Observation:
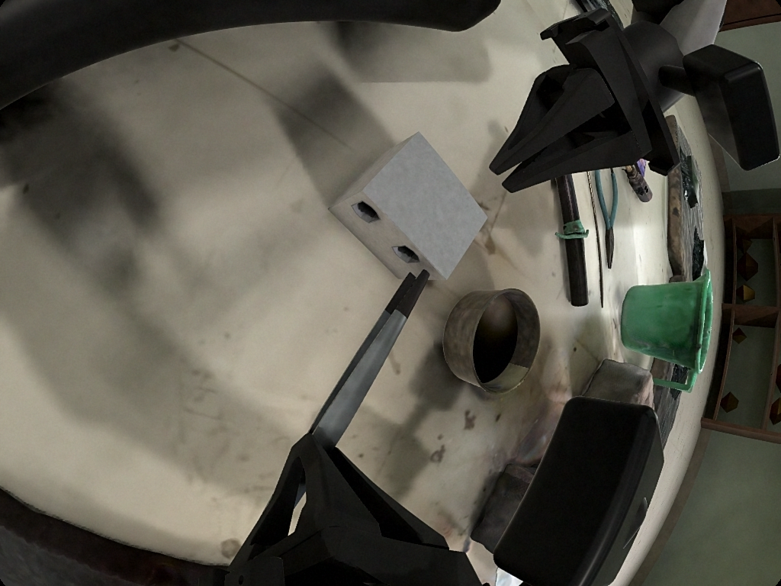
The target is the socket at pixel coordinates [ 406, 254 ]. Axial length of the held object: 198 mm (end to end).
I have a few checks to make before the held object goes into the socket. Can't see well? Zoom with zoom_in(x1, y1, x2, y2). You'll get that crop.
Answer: zoom_in(370, 220, 510, 360)
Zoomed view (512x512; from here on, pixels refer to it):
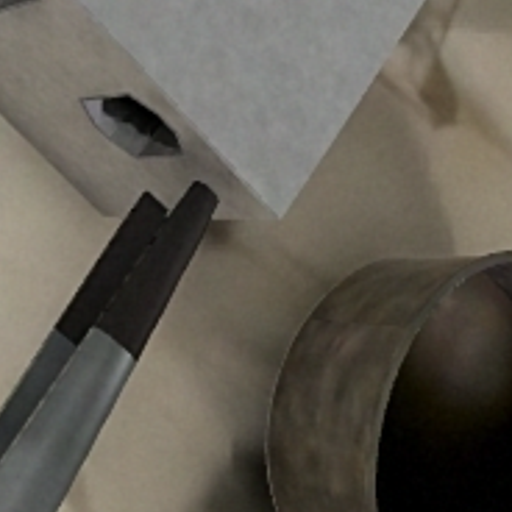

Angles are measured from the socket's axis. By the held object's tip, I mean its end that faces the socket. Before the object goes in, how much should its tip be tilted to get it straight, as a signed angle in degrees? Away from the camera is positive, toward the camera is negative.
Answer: -6°

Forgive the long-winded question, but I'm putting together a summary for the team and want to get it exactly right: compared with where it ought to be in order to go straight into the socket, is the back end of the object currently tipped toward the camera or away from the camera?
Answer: Toward

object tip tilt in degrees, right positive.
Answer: -5

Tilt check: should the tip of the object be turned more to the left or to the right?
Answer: right

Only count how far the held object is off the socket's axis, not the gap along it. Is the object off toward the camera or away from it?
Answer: away

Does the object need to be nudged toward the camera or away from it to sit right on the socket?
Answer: Toward it
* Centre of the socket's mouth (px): (133, 127)
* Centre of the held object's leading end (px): (180, 196)
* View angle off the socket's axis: 67°
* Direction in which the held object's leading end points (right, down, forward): [0.48, -0.79, 0.38]
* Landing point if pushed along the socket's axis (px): (194, 177)
